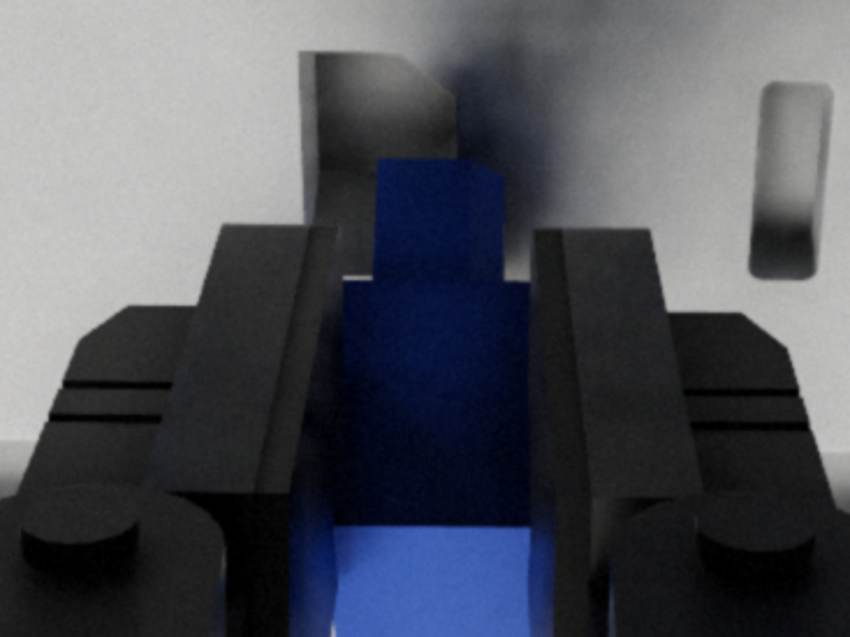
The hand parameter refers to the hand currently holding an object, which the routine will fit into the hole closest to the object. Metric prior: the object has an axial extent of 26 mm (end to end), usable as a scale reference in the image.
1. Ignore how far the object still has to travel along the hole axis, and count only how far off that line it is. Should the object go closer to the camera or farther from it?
Closer

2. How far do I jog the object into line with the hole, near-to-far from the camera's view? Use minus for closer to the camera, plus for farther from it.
-2.5 mm

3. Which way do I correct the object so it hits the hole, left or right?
left

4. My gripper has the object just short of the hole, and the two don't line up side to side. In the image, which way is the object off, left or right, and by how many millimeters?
Right, 4.4 mm

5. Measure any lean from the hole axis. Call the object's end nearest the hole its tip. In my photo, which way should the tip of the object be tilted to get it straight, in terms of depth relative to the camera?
Away from the camera

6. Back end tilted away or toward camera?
away
